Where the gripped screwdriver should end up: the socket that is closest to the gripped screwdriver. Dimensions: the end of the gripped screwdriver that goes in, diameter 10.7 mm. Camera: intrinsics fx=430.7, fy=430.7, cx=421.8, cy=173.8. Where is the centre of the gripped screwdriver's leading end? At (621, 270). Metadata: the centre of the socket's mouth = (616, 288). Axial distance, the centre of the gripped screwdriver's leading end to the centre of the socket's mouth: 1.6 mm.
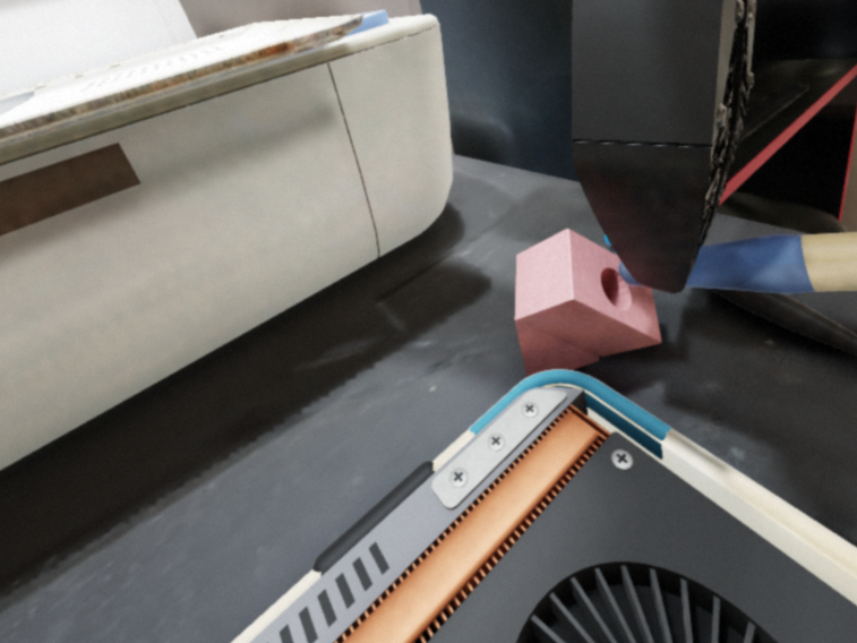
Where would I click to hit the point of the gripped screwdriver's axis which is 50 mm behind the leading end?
(842, 261)

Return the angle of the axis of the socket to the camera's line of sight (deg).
57.8°

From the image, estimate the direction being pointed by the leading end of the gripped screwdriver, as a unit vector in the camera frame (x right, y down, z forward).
[-0.67, 0.20, 0.71]

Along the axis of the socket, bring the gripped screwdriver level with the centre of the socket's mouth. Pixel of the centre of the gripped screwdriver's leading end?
(617, 271)

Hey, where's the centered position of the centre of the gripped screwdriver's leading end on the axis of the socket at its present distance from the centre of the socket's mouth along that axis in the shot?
(620, 287)

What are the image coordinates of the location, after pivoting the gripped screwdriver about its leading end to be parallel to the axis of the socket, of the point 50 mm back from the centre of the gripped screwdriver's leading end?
(807, 198)

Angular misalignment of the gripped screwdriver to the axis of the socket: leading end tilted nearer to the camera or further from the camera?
Nearer

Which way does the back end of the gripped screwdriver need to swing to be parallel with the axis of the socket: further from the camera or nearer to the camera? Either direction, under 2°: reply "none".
Nearer

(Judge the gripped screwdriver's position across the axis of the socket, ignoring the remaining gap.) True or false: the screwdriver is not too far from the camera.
False

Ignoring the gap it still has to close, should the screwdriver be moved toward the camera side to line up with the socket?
Yes

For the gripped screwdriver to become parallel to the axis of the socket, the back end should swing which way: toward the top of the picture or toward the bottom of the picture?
Up
